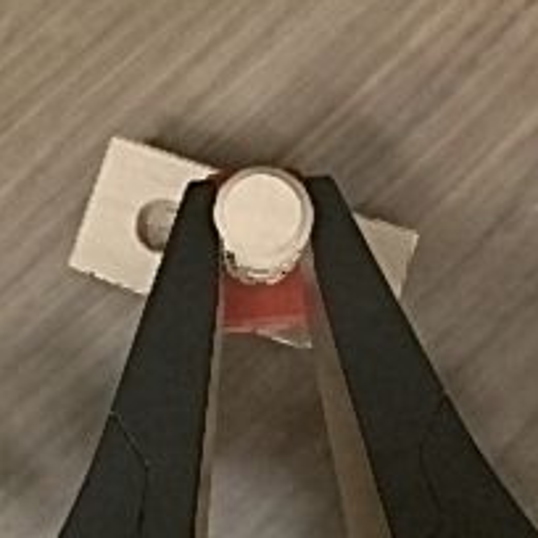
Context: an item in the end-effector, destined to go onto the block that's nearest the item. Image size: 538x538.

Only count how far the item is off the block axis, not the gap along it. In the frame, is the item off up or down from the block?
down
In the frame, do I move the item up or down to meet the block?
up
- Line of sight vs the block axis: 6°
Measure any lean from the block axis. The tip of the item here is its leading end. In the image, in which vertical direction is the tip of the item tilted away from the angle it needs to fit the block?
Down
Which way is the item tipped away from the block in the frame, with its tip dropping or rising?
dropping
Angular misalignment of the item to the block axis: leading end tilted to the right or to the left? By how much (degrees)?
Left, 6°
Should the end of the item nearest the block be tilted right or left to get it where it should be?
right
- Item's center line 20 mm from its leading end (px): [260, 234]
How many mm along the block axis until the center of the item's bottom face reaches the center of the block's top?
Hard to tell from nearly end-on: probably 5 to 21 mm. A look from the side would settle it.
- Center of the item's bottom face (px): [256, 259]
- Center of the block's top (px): [239, 252]
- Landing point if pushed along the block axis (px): [262, 258]
